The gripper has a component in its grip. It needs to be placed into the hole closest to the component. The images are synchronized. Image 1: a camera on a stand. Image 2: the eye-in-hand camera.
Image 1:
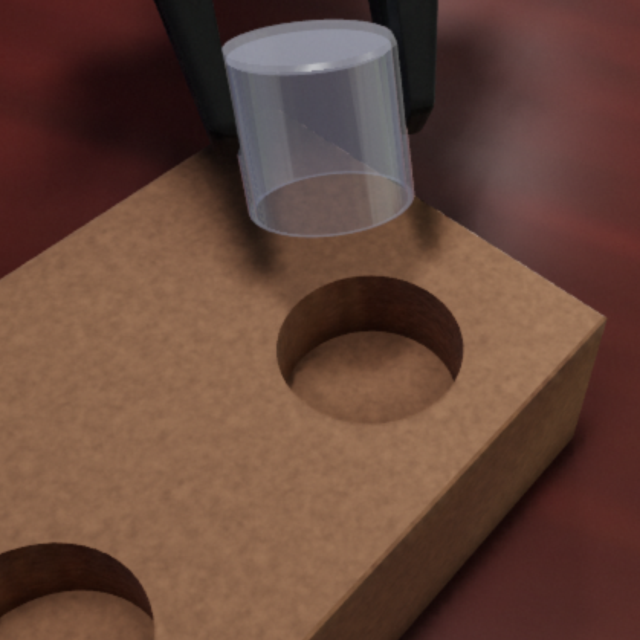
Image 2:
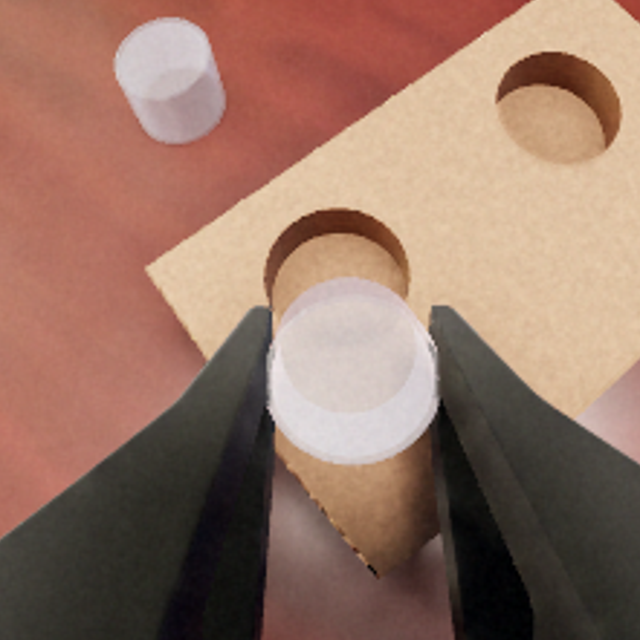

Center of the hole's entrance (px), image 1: [371, 345]
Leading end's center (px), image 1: [332, 202]
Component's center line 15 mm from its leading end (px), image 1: [318, 107]
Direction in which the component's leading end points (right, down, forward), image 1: [0.03, 0.86, 0.50]
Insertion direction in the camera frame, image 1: [-0.13, 0.62, 0.77]
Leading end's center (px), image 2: [348, 349]
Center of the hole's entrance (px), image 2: [336, 275]
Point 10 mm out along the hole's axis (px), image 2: [334, 259]
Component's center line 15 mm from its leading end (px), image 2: [351, 368]
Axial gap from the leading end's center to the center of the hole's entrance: 14 mm
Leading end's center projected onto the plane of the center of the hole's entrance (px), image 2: [350, 364]
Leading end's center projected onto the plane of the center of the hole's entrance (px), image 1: [334, 262]

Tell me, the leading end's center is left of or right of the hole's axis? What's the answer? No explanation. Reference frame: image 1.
Left

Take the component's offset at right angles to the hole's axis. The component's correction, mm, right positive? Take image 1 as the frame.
5 mm

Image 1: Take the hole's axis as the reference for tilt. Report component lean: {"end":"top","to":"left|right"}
{"end":"top","to":"left"}

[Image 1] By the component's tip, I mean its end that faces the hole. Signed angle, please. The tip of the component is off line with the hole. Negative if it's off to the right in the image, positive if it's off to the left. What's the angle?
-6°

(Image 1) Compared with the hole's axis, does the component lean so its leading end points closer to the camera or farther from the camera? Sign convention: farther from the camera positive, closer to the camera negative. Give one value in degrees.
-22

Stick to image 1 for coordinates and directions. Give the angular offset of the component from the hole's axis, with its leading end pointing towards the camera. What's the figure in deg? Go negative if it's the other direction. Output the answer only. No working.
22

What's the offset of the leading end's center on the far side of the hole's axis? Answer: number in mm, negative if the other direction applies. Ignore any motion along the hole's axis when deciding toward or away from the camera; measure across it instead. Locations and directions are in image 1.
17

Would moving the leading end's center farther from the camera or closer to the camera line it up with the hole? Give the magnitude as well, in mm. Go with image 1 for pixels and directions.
17 mm closer

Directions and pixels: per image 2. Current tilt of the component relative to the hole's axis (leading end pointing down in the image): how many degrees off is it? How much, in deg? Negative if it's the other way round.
-23

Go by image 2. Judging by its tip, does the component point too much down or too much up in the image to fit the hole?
up

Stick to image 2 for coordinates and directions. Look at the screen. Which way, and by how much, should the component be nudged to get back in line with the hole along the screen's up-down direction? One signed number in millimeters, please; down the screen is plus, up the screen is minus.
-18 mm

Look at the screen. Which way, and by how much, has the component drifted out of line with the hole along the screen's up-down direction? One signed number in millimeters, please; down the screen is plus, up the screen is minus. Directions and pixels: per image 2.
+18 mm

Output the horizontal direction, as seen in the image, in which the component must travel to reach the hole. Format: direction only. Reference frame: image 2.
left
